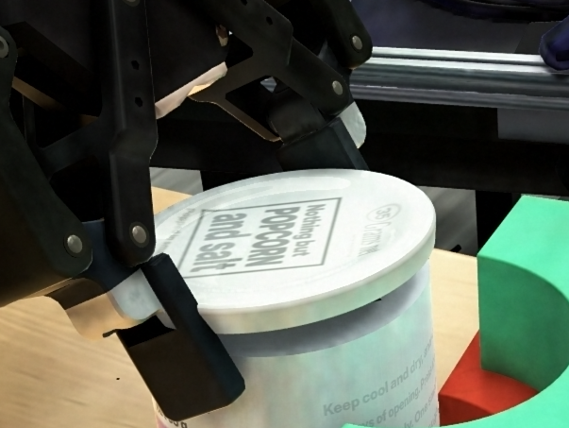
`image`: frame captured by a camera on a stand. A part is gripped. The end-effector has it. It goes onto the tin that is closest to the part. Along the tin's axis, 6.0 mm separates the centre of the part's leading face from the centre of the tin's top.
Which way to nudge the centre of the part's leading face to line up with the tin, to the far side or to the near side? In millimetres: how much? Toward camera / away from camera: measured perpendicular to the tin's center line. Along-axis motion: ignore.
Far side, 3.2 mm
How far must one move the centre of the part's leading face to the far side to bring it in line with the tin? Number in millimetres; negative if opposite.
3.2
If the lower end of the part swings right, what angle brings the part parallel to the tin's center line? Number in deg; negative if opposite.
-3.6
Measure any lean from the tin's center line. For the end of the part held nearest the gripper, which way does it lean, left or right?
left
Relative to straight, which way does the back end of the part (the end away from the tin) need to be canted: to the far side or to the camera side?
Camera side
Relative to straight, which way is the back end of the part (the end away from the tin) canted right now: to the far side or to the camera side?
Far side
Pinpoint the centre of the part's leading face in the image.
[278, 258]
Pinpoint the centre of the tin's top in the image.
[280, 272]
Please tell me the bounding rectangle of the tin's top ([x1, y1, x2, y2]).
[134, 201, 428, 355]
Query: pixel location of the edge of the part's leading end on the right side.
[434, 230]
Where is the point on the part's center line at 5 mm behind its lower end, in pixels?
[274, 239]
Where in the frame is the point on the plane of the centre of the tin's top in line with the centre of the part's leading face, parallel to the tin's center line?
[280, 278]
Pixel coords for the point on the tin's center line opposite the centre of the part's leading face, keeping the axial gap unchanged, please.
[278, 251]
